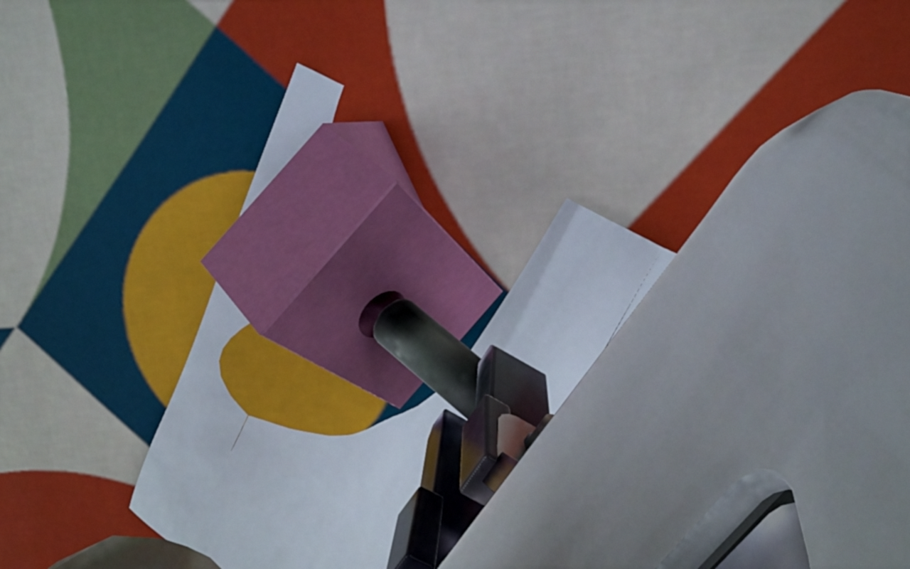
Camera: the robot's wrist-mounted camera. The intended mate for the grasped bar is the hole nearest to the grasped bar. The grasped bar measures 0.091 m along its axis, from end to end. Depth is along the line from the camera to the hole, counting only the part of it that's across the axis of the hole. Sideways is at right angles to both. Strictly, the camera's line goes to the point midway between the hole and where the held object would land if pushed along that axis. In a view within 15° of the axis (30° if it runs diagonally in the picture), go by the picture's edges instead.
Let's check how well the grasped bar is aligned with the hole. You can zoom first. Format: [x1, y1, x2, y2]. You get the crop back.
[300, 230, 500, 430]
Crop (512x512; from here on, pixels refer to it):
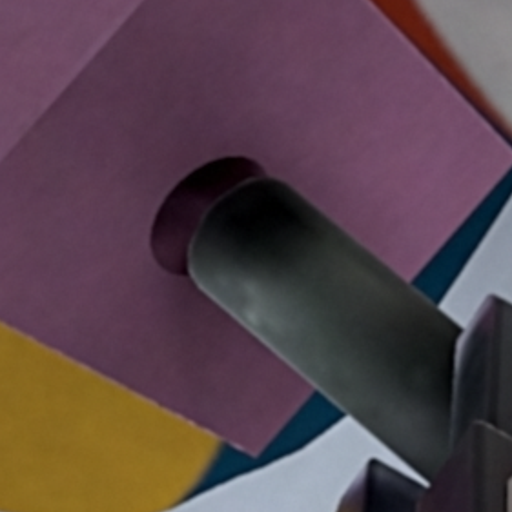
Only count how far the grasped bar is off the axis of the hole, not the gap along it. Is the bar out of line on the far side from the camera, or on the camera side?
On the camera side, 1.7 mm.
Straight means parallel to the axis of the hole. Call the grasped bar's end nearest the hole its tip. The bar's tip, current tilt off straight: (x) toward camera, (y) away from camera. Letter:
x
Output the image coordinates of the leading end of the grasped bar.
[214, 210]
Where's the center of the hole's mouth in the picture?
[211, 216]
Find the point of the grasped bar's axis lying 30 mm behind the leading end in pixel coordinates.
[413, 377]
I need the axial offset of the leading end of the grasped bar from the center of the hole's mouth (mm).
1.0 mm
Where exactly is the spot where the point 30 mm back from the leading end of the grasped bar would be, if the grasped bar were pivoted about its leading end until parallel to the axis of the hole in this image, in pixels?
[375, 366]
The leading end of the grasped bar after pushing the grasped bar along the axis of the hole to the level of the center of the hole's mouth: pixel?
[209, 205]
